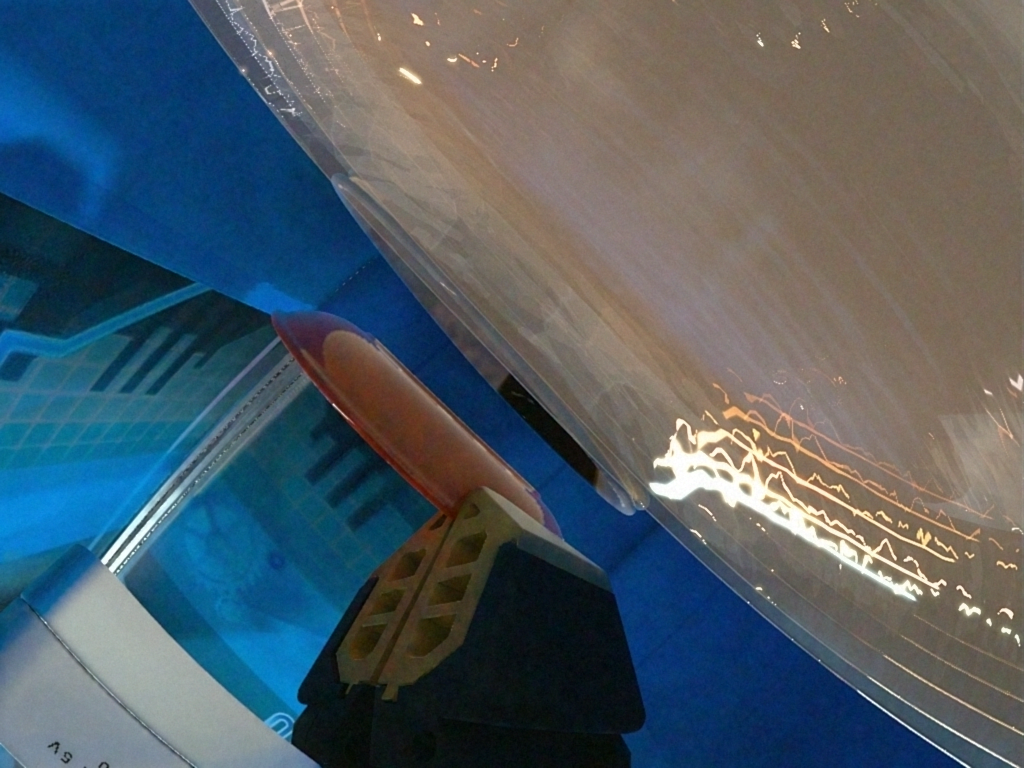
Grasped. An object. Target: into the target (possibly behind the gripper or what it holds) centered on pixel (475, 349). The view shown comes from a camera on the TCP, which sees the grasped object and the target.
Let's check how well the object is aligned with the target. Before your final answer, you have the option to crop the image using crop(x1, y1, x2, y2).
crop(110, 0, 710, 600)
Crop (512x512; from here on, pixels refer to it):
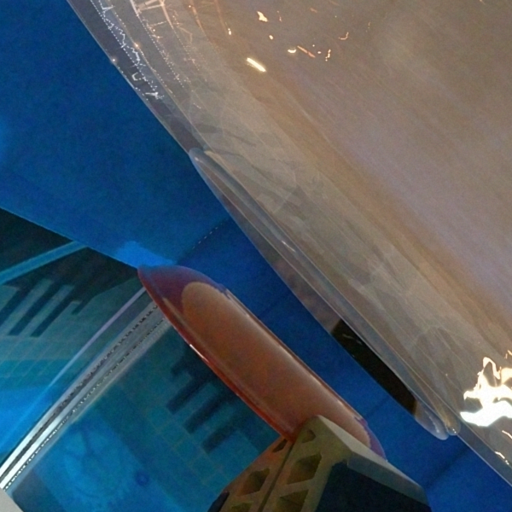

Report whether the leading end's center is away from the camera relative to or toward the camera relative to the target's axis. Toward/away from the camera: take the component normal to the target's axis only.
away

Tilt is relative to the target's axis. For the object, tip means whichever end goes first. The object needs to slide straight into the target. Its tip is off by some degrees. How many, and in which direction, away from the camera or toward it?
3 degrees, away from the camera.

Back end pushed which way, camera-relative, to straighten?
Away from the camera.

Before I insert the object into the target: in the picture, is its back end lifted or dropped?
Dropped

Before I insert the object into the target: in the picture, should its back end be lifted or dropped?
Lifted
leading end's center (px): (293, 353)
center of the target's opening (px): (312, 298)
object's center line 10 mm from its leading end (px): (278, 369)
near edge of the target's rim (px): (320, 278)
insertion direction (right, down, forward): [0.74, -0.67, 0.08]
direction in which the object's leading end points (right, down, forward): [0.68, -0.72, 0.12]

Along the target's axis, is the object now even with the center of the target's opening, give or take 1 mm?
no
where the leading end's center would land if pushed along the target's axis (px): (328, 321)
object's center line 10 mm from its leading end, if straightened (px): (277, 368)
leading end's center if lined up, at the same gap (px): (273, 333)
